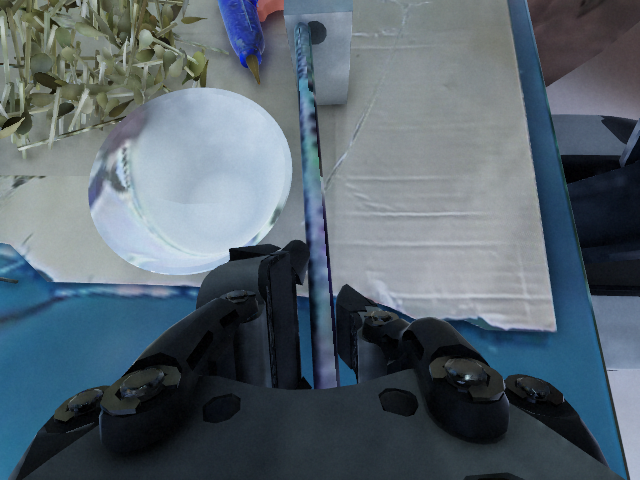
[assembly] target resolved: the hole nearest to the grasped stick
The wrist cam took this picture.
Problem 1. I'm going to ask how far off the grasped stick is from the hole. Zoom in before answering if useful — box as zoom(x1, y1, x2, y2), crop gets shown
zoom(250, 0, 350, 100)
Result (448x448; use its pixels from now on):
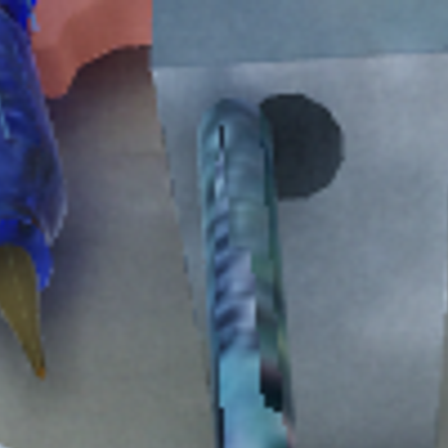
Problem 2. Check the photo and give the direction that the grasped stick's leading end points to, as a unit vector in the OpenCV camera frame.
[-0.07, -0.96, 0.28]
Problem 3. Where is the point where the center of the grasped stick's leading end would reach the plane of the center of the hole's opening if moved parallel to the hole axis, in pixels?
(234, 133)
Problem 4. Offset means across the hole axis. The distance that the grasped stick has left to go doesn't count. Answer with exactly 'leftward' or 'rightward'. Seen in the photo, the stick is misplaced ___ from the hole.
leftward
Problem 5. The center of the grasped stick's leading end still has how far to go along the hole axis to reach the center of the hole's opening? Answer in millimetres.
0.7 mm
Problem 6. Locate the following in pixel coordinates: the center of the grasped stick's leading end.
(234, 137)
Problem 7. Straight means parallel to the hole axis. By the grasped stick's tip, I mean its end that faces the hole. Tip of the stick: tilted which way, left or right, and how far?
4° to the left
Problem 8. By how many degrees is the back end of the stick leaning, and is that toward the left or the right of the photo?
4°, toward the right.
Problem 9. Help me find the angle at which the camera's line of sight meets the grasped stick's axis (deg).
36
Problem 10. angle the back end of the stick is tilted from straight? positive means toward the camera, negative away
+3°
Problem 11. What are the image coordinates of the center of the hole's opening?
(289, 149)
